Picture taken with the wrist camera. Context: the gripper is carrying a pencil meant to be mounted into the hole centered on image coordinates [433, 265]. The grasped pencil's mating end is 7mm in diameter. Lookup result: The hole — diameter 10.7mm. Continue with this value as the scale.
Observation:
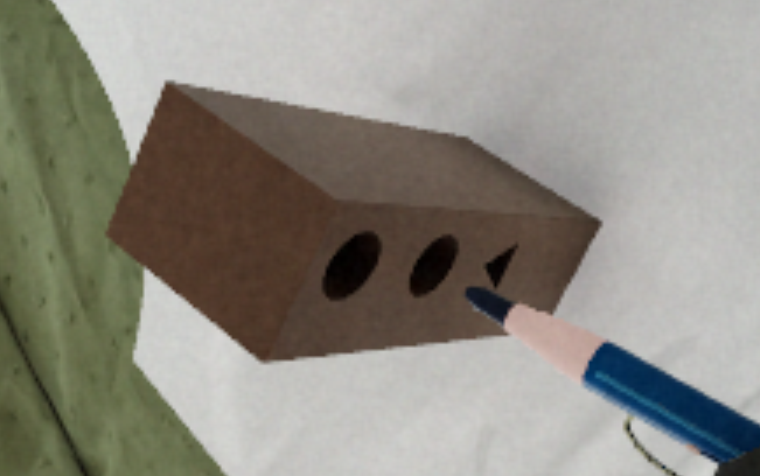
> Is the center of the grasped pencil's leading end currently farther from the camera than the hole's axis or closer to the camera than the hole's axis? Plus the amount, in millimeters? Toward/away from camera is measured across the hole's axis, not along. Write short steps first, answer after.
Leading end at (465,290), hole at (433,265)
Gap along the axis ≈ 10.5 mm
Pushed straight in, it lands at (411,251)
Its miss has a component of 26.5 px closer to the camera
Scale that way ≈ 3.27 px/mm
Offset = 26.5 / 3.27 = 8.1 mm
Answer: 8.1 mm closer
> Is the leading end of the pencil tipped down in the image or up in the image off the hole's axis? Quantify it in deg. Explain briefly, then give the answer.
Leading end at (465,290)
30 mm back along its center line: (652,395)
If it were straight, that would be at (640,412)
The difference has a component of 20.6 px up in the image
At about 7.84 px/mm, that's 20.6 / 7.84 = 2.6 mm
Its tail end leans asin(2.6 / 30) = 5° that way, so its leading end points down in the image
Answer: 5° down
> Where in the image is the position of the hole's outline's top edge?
(454,236)
